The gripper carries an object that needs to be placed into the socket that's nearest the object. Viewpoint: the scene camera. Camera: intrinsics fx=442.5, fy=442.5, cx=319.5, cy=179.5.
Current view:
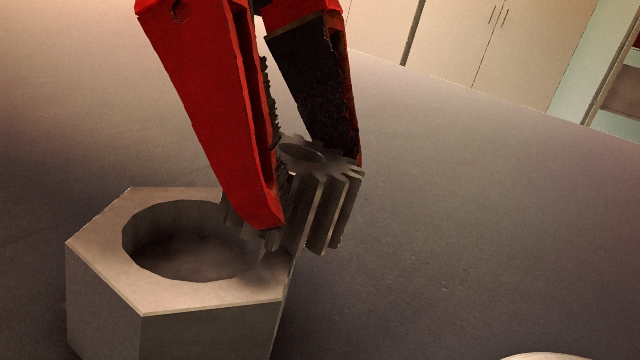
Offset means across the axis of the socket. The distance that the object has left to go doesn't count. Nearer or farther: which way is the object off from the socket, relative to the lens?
Farther
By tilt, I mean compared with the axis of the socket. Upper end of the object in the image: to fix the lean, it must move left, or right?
left
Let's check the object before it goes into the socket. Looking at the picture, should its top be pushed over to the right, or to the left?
Left
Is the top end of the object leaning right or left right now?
Right
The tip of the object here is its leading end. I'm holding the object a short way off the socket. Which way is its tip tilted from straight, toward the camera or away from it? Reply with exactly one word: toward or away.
toward
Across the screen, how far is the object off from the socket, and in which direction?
26 mm to the right
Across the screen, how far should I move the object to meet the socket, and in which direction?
26 mm to the left
